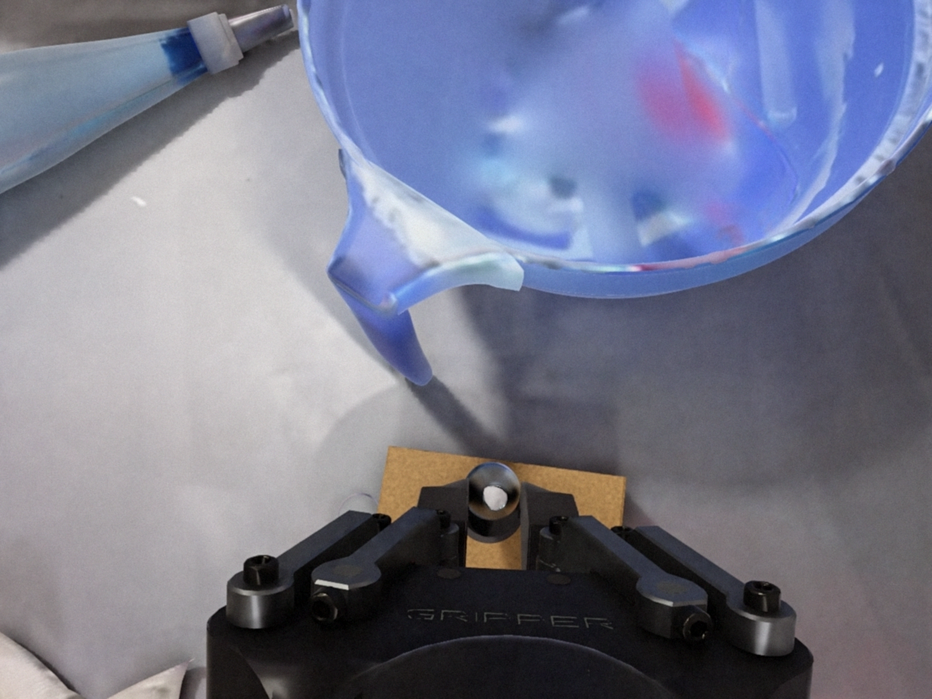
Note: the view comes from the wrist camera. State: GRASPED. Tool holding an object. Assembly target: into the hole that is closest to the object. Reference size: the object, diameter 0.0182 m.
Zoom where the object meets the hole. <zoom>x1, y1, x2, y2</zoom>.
<zoom>420, 400, 560, 540</zoom>
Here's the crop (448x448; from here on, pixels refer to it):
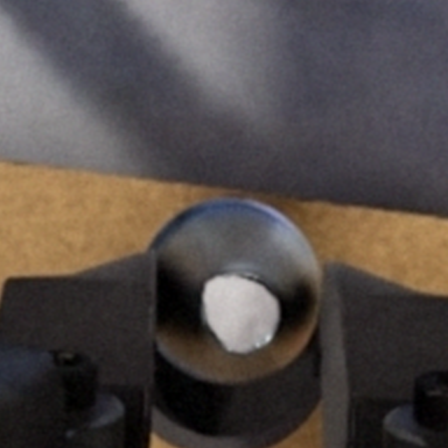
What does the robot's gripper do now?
Tilt the object's rear end 7° to the left and 9° toward the top of the picture, pivoting on its leading end. Shift the object 2 mm to the left and 4 mm toward the bottom of the picture. Then push it straight in.
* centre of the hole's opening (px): (222, 342)
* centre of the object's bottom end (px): (229, 290)
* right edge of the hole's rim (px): (314, 341)
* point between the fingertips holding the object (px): (231, 284)
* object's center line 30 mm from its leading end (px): (241, 312)
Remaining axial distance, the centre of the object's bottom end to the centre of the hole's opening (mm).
Can't tell exactly when looking along the axis: about 0 to 26 mm. A side view would settle it.
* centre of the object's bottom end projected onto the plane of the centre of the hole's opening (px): (242, 304)
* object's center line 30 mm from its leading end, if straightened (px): (200, 259)
